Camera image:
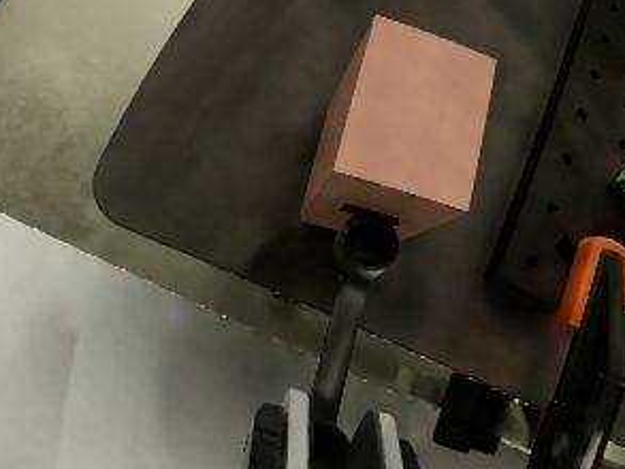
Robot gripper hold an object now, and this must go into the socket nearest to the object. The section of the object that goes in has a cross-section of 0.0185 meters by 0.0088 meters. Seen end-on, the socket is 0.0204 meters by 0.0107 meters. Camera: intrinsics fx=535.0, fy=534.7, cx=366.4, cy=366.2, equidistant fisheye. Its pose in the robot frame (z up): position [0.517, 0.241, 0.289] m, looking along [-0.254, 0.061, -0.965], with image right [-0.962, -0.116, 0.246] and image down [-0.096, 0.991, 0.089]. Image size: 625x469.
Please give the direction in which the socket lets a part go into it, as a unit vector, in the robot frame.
[-0.11, -0.99, 0.00]
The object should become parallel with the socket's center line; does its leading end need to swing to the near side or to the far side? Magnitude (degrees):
Near side, 14 degrees
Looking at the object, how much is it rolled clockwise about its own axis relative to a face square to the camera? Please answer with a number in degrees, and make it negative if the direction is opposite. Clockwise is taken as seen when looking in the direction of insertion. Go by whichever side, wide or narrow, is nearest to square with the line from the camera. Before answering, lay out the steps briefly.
Across its leading end, its midline runs from [357, 214] to [386, 224]
Square to the camera, that would run from [356, 216] to [387, 223]
So it's rolled about 14° clockwise
So: 14
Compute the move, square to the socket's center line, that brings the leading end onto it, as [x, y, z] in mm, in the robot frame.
[0.0, 0.0, -0.1]
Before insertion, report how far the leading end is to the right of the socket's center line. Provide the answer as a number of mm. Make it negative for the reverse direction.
0.0
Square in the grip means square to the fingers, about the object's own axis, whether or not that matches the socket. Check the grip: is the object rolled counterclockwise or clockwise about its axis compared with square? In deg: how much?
Clockwise, 1 degree
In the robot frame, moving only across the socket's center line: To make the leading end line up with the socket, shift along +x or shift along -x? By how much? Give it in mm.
0.0 mm
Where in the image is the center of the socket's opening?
[373, 215]
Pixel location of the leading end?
[372, 219]
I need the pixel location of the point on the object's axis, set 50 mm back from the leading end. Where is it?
[336, 373]
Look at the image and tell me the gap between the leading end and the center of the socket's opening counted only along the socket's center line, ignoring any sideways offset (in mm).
1.5 mm
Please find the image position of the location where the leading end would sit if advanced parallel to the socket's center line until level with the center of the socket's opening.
[373, 215]
